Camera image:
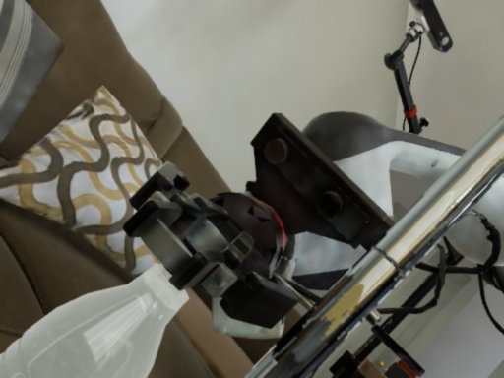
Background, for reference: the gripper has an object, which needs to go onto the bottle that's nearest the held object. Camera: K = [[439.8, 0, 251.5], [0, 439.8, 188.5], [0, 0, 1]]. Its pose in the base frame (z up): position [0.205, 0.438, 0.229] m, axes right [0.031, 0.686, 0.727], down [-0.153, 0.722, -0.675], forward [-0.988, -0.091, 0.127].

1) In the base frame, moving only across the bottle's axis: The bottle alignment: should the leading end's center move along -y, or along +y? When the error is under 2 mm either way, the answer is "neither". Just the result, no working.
+y
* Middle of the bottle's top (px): (172, 280)

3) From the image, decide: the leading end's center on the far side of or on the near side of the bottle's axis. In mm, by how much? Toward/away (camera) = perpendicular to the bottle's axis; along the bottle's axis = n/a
Hard to tell from this view: probably between 3 mm to the near side and 11 mm to the far side. I'd look again from closer, or from another side.

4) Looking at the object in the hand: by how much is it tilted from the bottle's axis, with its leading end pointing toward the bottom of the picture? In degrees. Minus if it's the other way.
0

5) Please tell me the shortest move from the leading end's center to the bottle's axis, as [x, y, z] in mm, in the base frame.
[5.1, 15.3, 0.0]

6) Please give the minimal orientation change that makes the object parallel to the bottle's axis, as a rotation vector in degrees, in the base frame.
[0, 0, 0]

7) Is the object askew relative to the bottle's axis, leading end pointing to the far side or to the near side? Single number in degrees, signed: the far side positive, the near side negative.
0
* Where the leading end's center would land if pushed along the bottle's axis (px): (154, 258)
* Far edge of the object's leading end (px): (161, 252)
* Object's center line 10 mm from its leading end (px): (173, 241)
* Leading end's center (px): (158, 254)
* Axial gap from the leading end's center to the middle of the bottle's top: 3 mm
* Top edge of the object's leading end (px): (139, 233)

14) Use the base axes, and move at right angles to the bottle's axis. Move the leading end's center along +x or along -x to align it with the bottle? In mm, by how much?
Unclear from this view: probably between 1 mm -x and 13 mm +x. I'd look again from closer, or from another side.
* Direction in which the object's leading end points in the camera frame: [-0.73, 0.67, -0.14]
